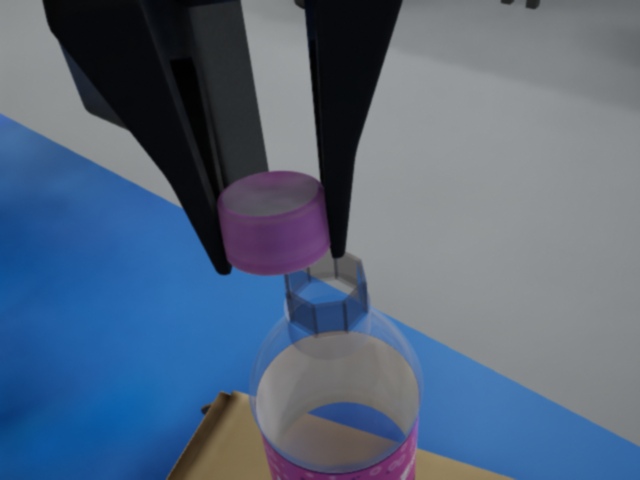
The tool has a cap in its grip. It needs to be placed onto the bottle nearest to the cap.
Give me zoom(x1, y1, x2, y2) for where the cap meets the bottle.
zoom(110, 120, 420, 430)
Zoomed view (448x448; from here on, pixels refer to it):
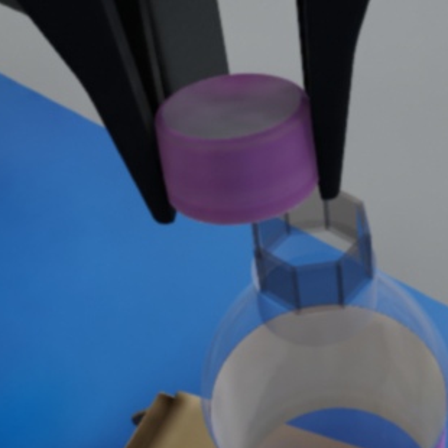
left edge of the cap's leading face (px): [166, 191]
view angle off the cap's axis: 58°
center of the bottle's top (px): [309, 225]
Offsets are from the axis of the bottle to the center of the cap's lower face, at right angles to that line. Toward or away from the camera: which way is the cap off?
Away from the camera
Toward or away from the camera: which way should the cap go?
Toward the camera
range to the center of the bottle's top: 16.8 cm
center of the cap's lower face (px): [243, 181]
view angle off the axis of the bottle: 44°
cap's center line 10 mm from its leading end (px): [236, 137]
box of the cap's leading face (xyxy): [166, 143, 319, 226]
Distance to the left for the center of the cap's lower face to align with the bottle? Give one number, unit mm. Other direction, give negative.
-12
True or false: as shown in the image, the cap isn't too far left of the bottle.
False
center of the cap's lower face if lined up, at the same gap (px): [306, 194]
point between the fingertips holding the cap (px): [248, 203]
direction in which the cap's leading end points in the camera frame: [0.09, 0.85, 0.52]
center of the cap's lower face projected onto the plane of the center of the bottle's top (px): [248, 212]
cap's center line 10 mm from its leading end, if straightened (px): [236, 142]
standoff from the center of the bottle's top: 9 mm
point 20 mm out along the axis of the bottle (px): [301, 149]
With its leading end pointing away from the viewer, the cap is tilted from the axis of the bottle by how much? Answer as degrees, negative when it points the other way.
-11
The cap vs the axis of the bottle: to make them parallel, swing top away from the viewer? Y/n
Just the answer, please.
no
